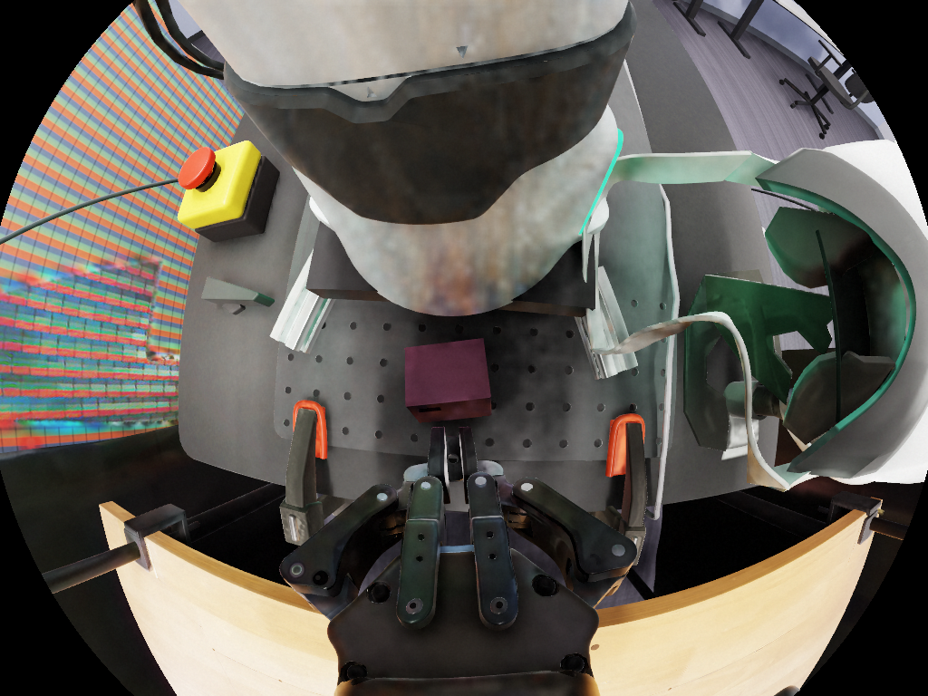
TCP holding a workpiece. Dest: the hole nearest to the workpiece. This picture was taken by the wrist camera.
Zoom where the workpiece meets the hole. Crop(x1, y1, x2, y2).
crop(400, 390, 510, 500)
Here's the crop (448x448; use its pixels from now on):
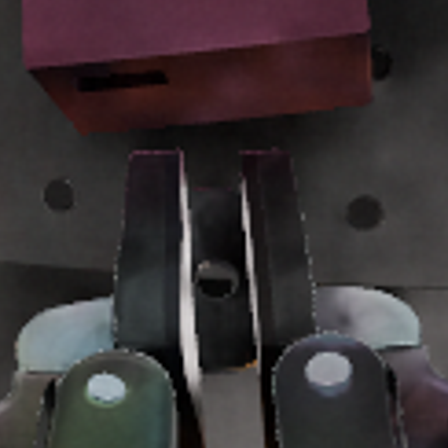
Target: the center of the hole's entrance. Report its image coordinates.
[119, 81]
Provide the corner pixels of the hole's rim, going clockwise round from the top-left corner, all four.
[68, 79], [162, 70], [170, 83], [78, 93]
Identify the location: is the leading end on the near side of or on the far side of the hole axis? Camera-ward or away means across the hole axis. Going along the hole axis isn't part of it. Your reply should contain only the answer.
Far side
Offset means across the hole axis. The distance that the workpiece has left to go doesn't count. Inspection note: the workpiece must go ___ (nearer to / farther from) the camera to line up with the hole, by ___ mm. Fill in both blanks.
Nearer to, 3.5 mm
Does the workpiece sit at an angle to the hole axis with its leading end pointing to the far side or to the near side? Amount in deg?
Far side, 1 deg
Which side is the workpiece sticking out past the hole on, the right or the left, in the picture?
right
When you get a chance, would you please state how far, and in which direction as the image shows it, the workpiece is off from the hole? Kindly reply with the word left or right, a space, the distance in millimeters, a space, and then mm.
right 11.2 mm
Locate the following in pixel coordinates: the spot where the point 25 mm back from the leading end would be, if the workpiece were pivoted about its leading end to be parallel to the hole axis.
[222, 369]
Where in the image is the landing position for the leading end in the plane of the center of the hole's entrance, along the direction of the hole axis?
[199, 84]
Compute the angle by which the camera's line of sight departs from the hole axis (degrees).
73 deg
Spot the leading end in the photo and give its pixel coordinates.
[207, 191]
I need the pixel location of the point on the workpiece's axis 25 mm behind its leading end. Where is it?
[222, 369]
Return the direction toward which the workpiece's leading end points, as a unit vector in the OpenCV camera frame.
[-0.09, -0.87, 0.48]
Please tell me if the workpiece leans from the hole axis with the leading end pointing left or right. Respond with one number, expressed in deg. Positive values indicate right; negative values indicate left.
0
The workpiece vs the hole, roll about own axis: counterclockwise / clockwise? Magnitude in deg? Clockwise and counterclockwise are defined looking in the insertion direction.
Clockwise, 17 deg
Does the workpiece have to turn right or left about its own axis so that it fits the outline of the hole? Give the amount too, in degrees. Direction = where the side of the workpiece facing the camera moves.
Left, 17 deg
